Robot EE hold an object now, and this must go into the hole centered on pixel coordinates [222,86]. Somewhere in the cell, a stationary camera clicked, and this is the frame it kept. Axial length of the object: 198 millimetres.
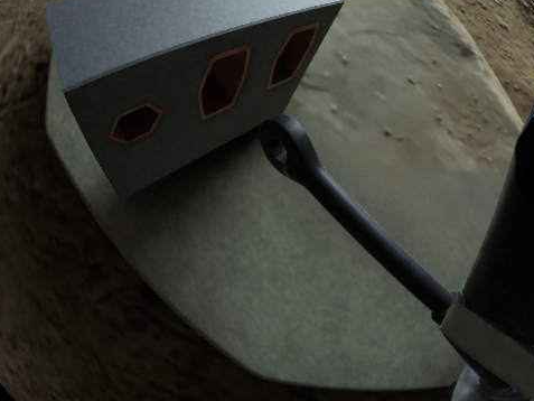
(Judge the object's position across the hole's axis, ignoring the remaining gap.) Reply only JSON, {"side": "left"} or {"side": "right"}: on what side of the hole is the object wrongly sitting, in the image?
{"side": "right"}
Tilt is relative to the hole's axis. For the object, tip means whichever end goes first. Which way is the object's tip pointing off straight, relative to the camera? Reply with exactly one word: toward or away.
away
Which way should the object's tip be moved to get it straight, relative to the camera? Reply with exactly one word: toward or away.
toward
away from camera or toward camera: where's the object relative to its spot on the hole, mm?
away from camera, 12.9 mm
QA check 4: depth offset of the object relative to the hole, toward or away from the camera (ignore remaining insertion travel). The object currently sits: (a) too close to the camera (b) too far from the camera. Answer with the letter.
b
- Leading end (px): [265, 122]
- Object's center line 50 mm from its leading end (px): [385, 250]
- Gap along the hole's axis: 11.5 mm
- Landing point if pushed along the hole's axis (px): [244, 94]
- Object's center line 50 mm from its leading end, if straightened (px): [378, 254]
